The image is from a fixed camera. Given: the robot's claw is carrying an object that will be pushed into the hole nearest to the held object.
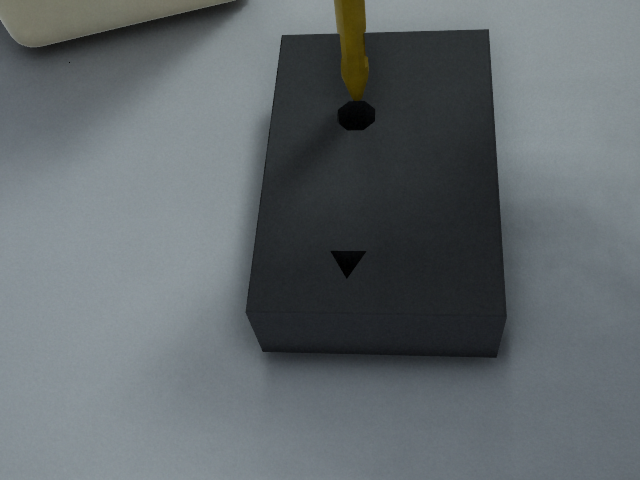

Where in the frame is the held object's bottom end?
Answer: (357, 97)
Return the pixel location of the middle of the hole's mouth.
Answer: (356, 115)
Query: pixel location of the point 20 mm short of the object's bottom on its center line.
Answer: (353, 45)
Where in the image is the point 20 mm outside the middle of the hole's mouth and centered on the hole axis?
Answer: (351, 63)
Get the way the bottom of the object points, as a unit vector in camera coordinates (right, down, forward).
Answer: [0.10, 0.50, 0.86]
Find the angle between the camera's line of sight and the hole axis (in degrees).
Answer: 40
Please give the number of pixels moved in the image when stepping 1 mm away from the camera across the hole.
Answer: 2.8
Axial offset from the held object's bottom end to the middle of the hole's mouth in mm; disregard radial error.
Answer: 1.9 mm
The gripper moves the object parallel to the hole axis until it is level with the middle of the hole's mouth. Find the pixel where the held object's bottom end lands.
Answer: (357, 102)
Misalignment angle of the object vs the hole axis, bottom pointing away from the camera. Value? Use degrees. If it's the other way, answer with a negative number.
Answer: +1
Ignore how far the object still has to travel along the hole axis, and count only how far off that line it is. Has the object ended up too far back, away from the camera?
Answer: Yes
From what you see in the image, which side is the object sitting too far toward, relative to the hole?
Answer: The right
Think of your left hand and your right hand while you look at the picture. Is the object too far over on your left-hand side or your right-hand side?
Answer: It's too far over on the right-hand side.
